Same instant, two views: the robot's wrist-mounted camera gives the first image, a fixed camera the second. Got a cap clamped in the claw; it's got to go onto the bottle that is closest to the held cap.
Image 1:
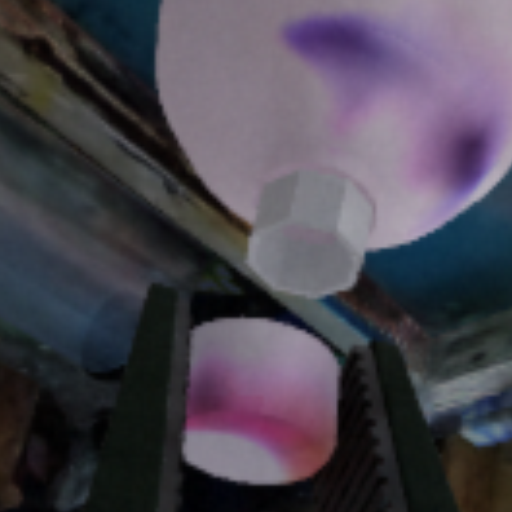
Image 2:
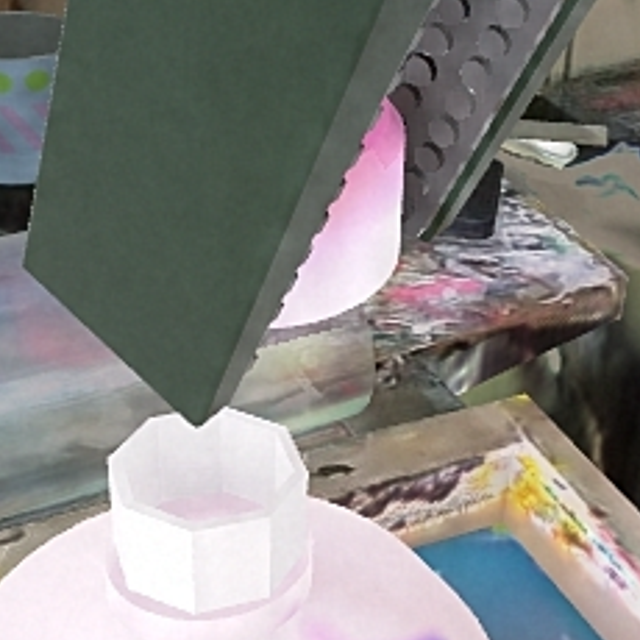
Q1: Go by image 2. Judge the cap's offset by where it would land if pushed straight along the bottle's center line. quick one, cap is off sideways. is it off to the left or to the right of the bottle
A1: to the right

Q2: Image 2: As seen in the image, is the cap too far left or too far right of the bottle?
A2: Too far right

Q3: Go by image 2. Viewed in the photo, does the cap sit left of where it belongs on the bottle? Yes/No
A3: No

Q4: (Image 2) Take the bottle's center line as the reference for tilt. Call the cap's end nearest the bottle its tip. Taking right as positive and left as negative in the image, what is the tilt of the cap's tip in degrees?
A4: 2°

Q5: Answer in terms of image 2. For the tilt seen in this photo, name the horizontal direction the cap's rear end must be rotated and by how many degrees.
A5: Right, 2°

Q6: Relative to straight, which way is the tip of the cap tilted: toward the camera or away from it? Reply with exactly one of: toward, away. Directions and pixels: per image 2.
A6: away
